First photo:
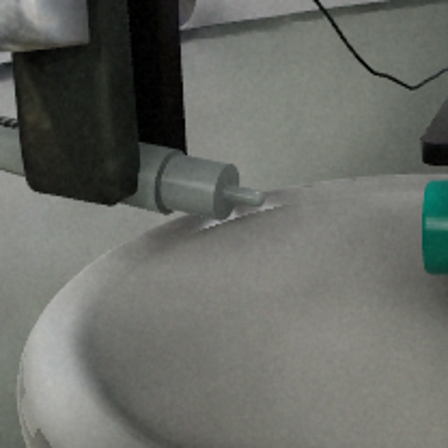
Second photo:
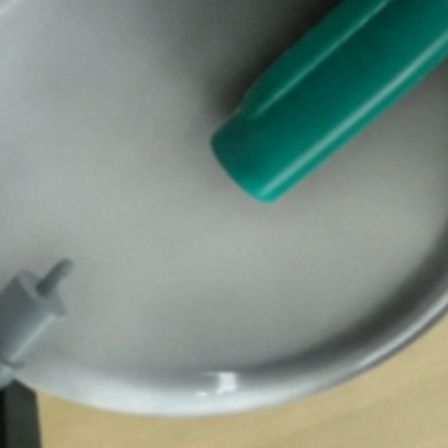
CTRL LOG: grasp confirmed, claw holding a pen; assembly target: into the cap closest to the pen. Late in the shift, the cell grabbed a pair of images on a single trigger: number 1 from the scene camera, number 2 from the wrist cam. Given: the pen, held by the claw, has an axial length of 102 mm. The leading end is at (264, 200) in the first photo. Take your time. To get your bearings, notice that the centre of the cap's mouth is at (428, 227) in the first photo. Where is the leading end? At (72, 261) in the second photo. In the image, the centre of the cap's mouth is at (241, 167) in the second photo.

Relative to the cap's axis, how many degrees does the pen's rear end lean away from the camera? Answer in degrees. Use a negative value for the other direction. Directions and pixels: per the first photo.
-3
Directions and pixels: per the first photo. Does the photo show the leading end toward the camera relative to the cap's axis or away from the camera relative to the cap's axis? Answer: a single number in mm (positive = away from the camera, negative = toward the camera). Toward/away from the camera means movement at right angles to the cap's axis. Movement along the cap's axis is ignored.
7
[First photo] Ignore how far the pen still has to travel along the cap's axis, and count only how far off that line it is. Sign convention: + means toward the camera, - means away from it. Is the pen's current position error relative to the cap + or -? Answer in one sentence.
The error is -.
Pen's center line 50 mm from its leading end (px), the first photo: (32, 149)
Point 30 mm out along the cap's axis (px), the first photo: (225, 225)
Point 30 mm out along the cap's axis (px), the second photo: (95, 295)
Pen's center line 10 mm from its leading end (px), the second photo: (27, 309)
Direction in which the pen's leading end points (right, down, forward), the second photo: [0.63, -0.73, -0.26]
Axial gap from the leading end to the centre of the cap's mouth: 27 mm
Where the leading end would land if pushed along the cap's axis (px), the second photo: (203, 143)
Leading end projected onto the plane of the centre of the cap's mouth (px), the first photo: (434, 198)
